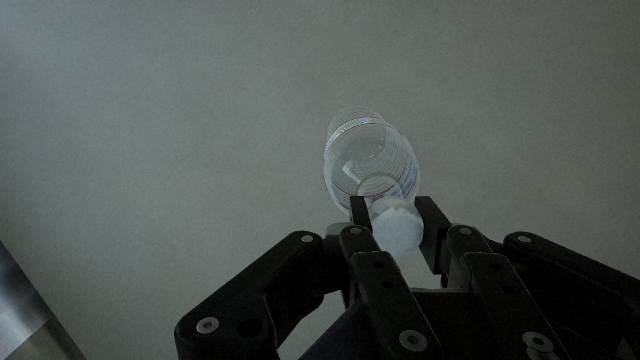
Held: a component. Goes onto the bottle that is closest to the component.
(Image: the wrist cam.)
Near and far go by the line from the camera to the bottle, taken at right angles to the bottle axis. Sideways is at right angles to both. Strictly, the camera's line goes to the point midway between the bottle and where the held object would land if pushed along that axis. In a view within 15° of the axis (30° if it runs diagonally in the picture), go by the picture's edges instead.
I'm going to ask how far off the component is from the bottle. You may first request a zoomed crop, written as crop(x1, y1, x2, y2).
crop(340, 170, 440, 270)
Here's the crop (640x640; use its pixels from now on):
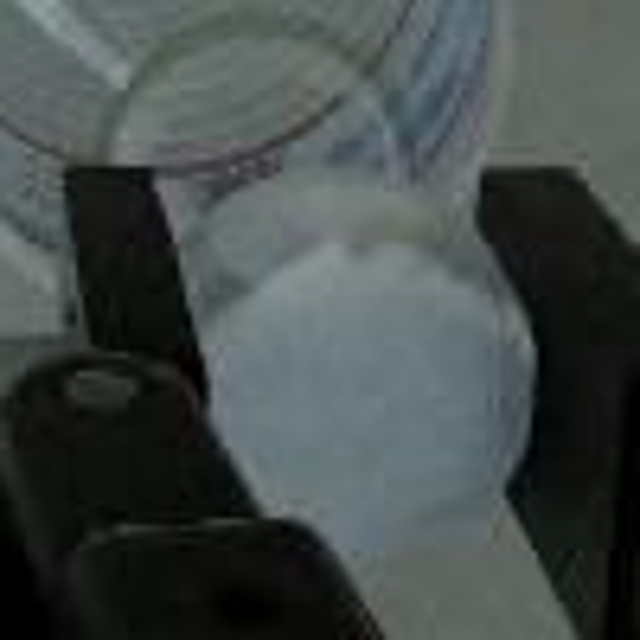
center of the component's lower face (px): [322, 335]
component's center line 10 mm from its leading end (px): [348, 398]
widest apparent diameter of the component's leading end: 374 px
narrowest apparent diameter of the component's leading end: 328 px
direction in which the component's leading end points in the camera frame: [0.02, -0.33, 0.94]
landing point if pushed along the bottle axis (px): [302, 285]
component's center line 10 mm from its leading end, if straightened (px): [345, 397]

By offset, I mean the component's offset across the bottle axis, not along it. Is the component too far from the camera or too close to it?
Too far from the camera, by 6.7 mm.

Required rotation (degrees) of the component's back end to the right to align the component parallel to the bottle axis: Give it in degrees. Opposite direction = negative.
-0.6
